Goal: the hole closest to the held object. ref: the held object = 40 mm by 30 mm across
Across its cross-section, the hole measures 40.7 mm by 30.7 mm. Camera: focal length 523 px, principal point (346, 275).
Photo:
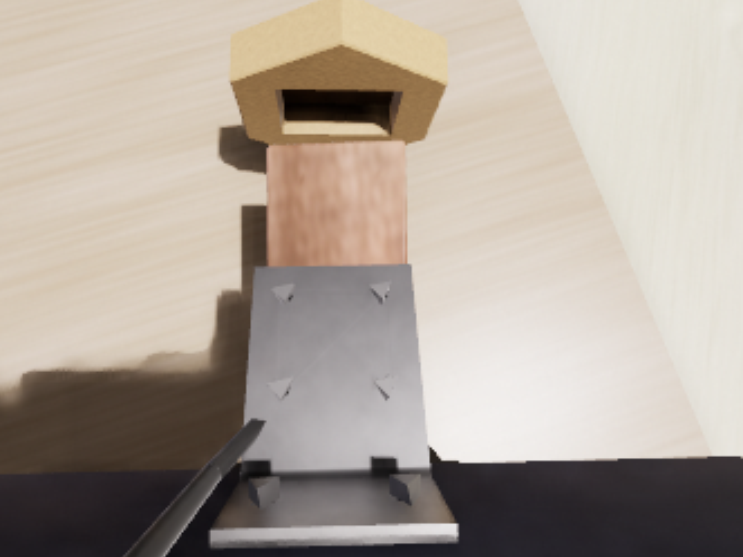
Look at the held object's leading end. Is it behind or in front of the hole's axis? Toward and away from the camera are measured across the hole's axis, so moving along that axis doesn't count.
In front

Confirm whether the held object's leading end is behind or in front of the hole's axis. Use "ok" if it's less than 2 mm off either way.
In front

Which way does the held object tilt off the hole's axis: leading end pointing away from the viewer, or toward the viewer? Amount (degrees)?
Toward, 9.0 deg

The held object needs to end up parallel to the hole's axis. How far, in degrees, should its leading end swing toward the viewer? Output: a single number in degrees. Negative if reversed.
-9.0

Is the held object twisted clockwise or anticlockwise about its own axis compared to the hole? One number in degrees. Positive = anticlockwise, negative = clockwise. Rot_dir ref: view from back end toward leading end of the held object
7.6
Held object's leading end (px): (340, 155)
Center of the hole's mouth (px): (338, 114)
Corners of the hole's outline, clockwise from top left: (274, 89), (403, 90), (391, 135), (282, 134)
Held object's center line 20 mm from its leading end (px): (341, 219)
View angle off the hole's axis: 61.6 deg
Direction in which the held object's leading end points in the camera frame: [-0.01, -1.00, 0.04]
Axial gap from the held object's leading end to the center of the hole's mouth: 21.1 mm
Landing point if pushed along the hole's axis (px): (340, 94)
